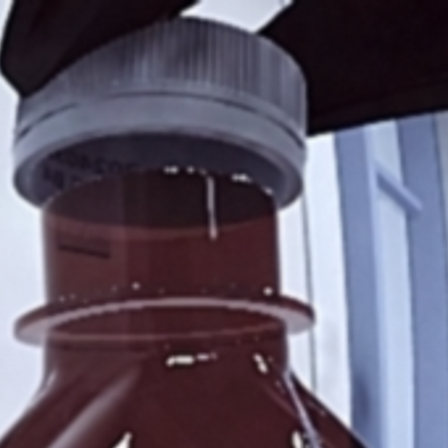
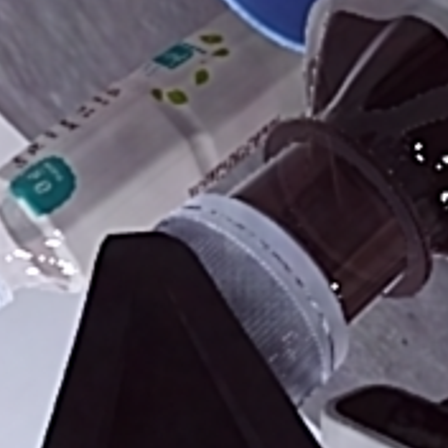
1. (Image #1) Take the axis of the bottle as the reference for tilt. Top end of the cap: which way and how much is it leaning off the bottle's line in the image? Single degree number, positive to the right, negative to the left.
4°
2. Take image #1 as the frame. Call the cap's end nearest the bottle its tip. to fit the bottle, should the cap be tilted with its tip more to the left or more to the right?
right
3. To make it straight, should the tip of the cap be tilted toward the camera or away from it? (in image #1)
The tip should be tilted 2° away from the camera.
